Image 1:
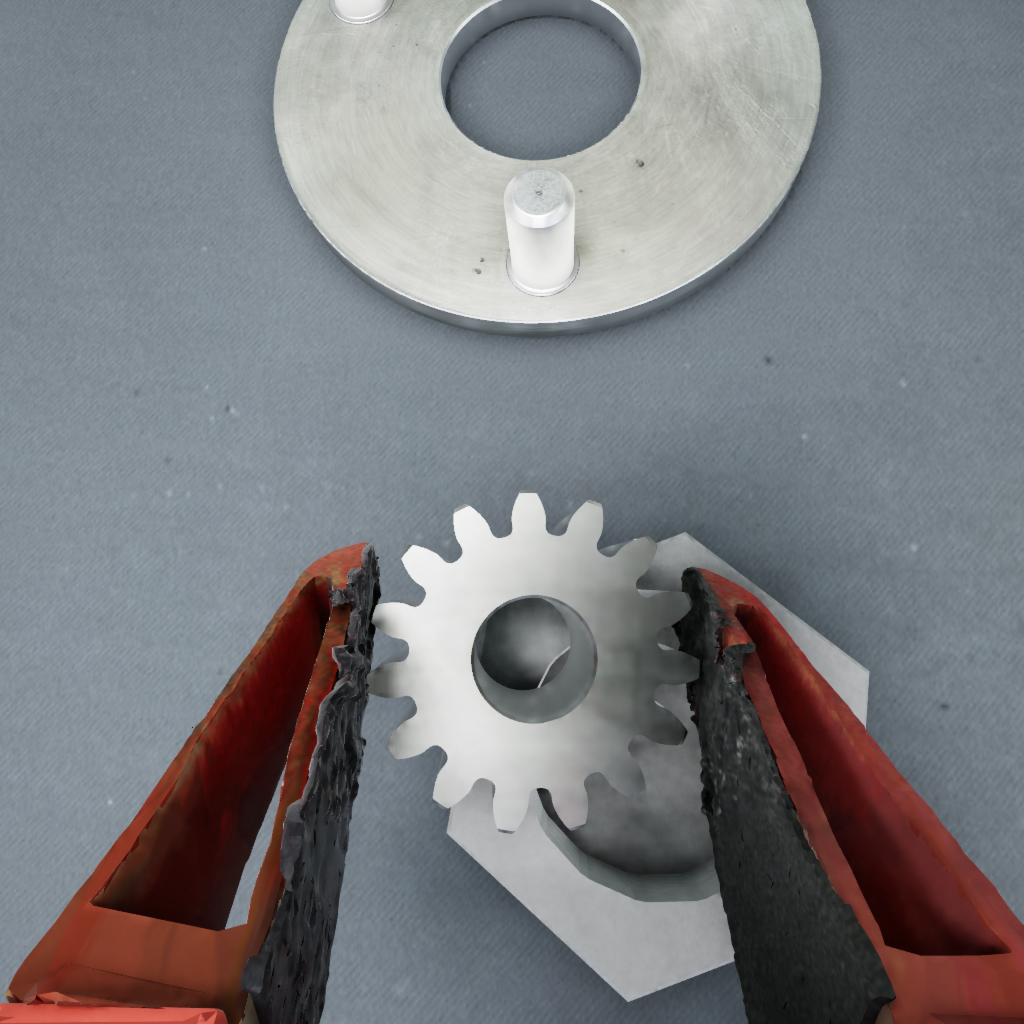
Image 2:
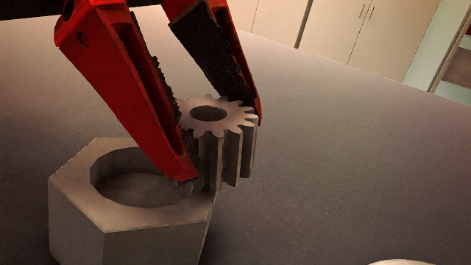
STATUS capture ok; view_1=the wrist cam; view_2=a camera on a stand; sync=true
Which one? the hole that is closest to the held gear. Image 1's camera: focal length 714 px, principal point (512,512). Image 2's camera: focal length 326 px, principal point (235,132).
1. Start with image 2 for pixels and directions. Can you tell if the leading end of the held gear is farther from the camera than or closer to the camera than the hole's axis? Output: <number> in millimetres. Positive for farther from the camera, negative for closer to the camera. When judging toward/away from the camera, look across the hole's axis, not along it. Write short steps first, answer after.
Leading end at (206,163), hole at (145,173)
Gap along the axis ≈ 4.2 mm
Pushed straight in, it lands at (205,170)
Its miss has a component of 12.1 px farther from the camera
Scale that way ≈ 1.28 px/mm
Offset = 12.1 / 1.28 = 9.5 mm
=> +9.5
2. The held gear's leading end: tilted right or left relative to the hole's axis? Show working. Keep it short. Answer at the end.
Leading end at (206,163)
20 mm back along its center line: (208,124)
If it were straight, that would be at (215,124)
The difference has a component of 7.6 px left
At about 2.33 px/mm, that's 7.6 / 2.33 = 3.3 mm
Its tail end leans asin(3.3 / 20) = 9° that way, so its leading end points right
=> Right
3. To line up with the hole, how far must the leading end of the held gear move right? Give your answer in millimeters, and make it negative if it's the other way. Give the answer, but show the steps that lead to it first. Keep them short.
Leading end at (206,163), hole at (145,173)
Gap along the axis ≈ 4.2 mm
Pushed straight in, it lands at (205,170)
Its miss has a component of 58.4 px right
Scale that way ≈ 2.28 px/mm
Offset = 58.4 / 2.28 = 25.6 mm
=> -25.6
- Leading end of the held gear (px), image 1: (523,641)
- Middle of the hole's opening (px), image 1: (659,752)
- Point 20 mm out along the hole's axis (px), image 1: (678,769)
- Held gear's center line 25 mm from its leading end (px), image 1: (534,658)
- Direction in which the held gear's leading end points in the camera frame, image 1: [-0.04, 0.10, 0.99]
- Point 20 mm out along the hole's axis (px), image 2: (150,132)
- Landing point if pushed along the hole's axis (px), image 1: (524,642)
